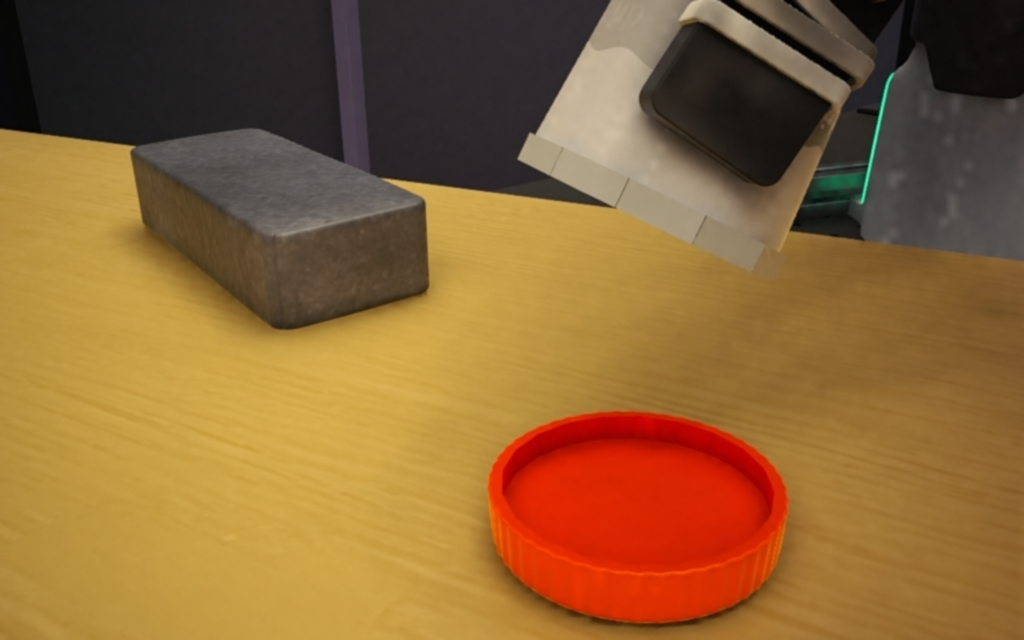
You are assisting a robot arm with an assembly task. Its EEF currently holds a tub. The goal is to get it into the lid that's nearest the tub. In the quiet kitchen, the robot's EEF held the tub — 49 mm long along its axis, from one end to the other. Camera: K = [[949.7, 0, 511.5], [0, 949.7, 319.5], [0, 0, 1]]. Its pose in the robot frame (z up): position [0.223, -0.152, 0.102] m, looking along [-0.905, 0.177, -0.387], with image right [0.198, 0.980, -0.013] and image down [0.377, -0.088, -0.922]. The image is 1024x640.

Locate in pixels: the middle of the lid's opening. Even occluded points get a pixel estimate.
(635, 481)

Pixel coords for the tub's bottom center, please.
(642, 219)

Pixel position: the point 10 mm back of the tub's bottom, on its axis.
(671, 162)

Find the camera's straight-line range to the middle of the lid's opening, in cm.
17.0 cm

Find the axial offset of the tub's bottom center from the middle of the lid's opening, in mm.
46 mm

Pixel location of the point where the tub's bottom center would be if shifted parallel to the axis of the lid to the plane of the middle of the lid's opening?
(632, 463)

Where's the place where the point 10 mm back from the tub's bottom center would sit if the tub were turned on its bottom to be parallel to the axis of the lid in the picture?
(645, 158)

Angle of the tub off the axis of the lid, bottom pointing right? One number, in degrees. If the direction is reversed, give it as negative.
-24

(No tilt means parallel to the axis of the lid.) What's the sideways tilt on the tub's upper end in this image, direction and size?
Right, 24°

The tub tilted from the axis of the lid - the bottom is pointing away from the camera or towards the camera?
towards

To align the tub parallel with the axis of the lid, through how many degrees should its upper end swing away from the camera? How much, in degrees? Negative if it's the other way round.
-16

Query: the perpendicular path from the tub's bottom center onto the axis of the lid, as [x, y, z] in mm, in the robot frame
[5.6, -1.3, 0.0]

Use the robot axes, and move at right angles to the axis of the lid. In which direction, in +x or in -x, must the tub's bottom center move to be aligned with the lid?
+x

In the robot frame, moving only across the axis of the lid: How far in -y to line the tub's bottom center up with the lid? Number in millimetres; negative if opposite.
1

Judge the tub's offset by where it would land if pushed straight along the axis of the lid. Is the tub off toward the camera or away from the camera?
away from the camera

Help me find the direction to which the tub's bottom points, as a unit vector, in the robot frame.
[0.10, -0.47, -0.88]
